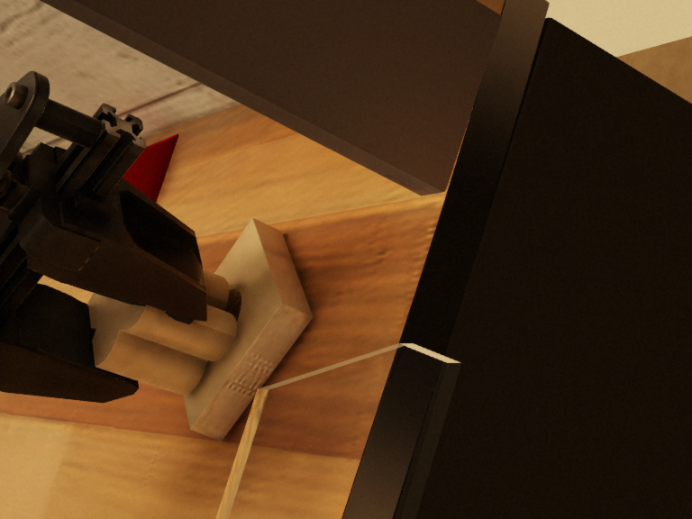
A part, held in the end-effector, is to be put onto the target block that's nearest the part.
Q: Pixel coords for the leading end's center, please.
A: [203, 336]
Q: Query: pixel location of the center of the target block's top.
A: [222, 320]
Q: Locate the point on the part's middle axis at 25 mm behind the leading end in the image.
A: [120, 306]
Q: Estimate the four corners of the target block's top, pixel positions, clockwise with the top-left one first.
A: [252, 213], [281, 302], [190, 434], [170, 336]
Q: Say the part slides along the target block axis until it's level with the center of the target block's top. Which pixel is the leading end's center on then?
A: [210, 339]
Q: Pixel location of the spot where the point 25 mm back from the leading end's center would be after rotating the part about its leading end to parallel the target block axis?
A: [117, 299]
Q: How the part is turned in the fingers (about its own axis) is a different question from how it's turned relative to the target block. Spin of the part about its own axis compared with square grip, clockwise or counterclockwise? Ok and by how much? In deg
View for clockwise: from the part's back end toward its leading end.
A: counterclockwise, 1°
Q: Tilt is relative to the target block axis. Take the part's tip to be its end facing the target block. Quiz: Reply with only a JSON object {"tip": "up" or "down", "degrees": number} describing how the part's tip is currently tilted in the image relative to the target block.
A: {"tip": "up", "degrees": 3}
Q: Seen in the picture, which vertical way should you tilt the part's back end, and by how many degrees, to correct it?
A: Up, 3°
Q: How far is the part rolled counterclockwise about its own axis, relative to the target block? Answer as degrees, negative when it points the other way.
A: -11
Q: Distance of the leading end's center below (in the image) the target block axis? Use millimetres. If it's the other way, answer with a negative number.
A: 6
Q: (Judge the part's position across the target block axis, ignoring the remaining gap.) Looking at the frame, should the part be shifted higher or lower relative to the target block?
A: Higher
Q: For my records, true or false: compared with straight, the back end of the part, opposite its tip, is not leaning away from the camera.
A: True
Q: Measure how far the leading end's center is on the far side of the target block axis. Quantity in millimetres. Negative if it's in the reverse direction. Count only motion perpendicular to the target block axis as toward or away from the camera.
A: 2
